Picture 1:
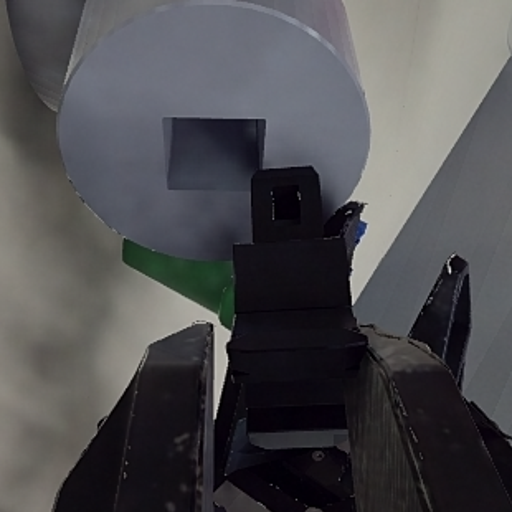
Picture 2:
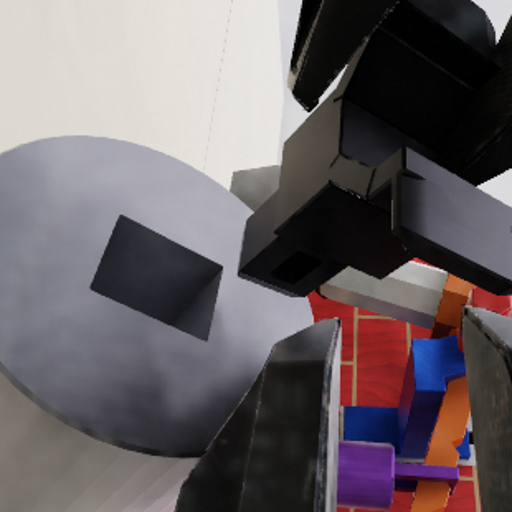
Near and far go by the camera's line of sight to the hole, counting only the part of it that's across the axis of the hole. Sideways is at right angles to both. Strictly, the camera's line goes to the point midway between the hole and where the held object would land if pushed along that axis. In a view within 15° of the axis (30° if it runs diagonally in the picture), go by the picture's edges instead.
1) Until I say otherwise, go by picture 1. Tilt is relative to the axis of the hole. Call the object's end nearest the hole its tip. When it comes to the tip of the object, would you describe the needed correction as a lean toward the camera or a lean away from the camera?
Away
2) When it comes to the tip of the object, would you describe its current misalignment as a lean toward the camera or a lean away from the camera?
Toward
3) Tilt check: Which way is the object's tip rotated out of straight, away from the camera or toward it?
The tip is rotated 11° toward the camera.
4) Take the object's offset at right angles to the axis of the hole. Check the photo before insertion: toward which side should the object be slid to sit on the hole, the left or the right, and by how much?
The left, 13 mm
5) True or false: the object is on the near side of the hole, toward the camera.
True
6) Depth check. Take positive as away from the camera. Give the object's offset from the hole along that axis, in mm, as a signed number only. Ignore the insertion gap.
-2
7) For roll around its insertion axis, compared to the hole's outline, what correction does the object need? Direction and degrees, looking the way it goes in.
Clockwise 7°
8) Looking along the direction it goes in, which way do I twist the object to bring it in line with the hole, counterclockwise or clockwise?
Twist it 7° clockwise.
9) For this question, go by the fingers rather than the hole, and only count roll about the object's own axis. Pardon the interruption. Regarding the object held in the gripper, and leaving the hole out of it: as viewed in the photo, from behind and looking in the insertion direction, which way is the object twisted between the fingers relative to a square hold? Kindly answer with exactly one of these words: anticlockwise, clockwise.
anticlockwise
